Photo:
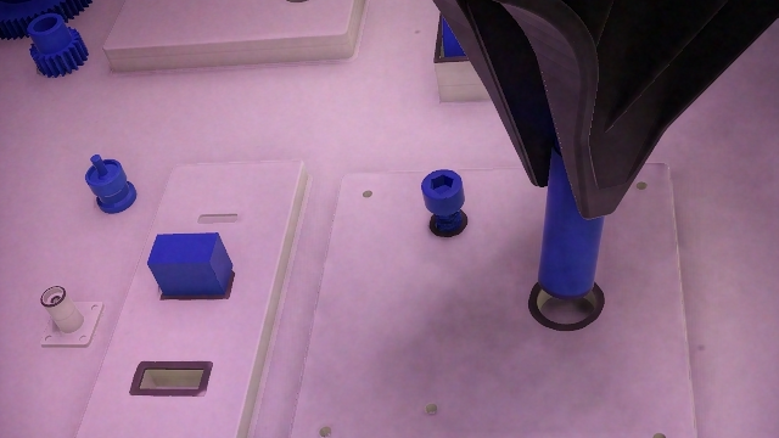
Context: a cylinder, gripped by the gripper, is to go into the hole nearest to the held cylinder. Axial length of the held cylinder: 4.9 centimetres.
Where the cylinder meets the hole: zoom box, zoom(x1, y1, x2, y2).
zoom(460, 180, 650, 370)
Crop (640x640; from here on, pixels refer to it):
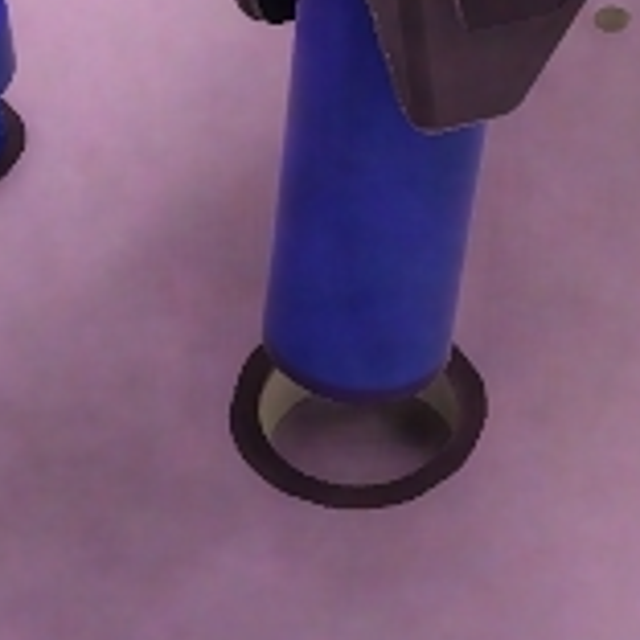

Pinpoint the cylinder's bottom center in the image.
(355, 340)

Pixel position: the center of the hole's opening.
(357, 405)

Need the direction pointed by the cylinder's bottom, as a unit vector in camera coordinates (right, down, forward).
[0.02, 0.75, 0.66]

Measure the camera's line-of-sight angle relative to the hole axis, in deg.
36.6

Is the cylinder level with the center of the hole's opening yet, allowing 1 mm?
No

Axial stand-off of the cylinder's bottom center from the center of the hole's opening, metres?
0.0095 m

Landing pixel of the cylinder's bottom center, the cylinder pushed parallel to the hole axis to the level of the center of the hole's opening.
(359, 406)

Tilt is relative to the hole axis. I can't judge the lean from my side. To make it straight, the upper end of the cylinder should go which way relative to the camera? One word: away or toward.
toward

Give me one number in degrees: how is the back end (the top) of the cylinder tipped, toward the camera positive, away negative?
-7.2°

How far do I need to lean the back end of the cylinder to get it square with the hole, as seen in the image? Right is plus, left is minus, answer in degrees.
-7.8°

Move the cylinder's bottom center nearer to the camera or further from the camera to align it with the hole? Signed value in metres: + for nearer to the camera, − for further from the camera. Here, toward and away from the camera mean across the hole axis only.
-0.0002

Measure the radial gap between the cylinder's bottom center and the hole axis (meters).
0.0002
